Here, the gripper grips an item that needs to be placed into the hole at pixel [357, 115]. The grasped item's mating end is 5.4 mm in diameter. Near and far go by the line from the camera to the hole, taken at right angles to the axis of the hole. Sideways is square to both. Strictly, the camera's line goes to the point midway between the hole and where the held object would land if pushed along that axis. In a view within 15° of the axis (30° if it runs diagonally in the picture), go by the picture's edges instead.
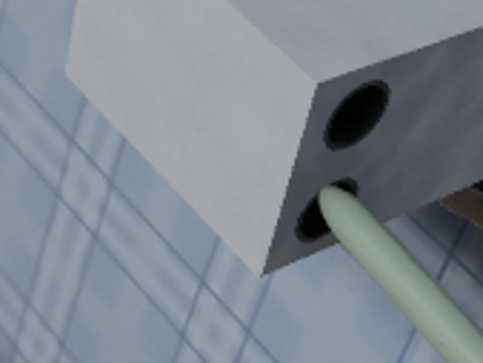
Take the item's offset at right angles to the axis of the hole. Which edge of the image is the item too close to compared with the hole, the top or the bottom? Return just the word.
bottom
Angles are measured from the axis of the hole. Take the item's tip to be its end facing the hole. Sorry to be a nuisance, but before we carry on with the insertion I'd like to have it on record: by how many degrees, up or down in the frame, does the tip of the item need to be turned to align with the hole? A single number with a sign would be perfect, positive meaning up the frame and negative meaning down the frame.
-4°
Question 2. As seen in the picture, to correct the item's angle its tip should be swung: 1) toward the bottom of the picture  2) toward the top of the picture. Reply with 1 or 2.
1
